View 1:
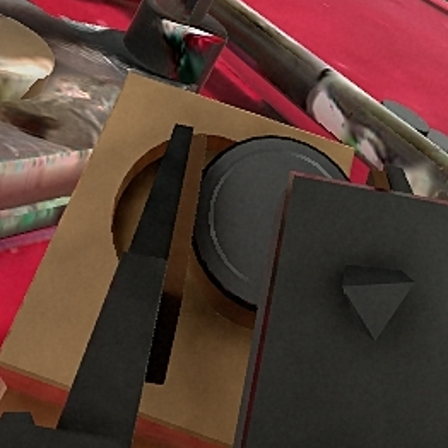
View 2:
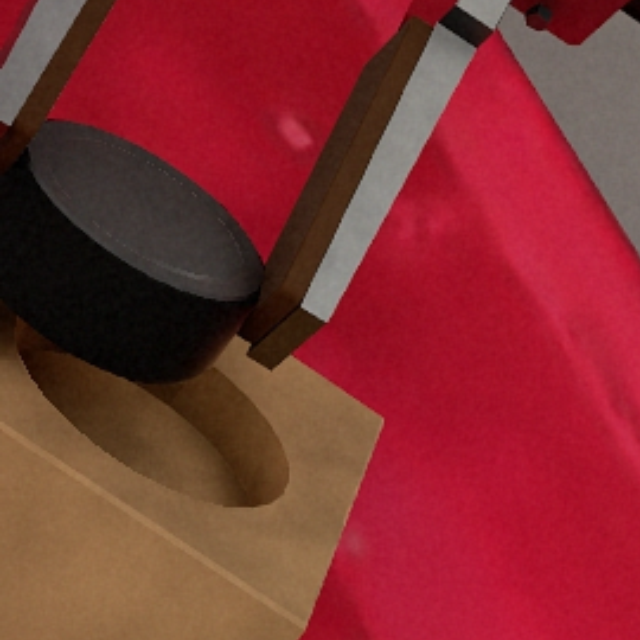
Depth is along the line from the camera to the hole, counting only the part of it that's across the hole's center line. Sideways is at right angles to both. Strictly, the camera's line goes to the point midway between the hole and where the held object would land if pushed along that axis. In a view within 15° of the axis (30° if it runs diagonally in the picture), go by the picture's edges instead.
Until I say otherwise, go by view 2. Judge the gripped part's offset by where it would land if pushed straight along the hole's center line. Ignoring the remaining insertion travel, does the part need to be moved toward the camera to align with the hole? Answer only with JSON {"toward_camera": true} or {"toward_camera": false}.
{"toward_camera": true}

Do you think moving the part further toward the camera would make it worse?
No

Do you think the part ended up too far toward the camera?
No

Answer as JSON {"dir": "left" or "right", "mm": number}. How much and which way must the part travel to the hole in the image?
{"dir": "right", "mm": 14}

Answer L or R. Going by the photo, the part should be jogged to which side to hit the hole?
R

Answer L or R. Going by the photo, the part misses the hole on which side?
L
